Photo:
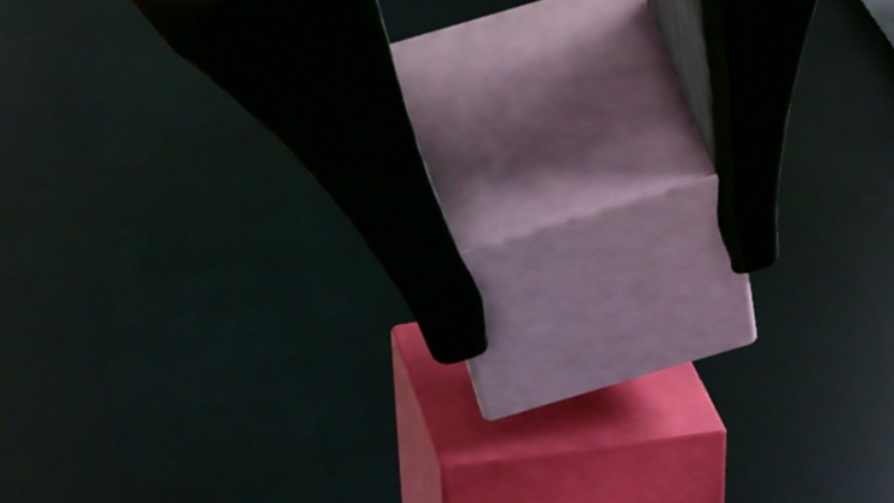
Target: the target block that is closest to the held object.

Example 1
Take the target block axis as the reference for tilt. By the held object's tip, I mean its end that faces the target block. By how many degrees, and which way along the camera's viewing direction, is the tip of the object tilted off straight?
21° away from the camera
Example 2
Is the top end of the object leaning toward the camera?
Yes
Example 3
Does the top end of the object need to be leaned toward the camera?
No
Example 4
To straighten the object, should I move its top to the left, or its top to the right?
Top to the right
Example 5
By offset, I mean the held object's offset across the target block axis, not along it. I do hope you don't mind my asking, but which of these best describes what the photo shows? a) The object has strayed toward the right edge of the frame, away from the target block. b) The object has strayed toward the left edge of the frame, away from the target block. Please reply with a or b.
a
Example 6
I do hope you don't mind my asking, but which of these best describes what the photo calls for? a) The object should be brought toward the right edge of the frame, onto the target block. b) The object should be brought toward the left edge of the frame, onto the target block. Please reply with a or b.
b
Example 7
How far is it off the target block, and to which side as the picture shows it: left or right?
4 mm to the right
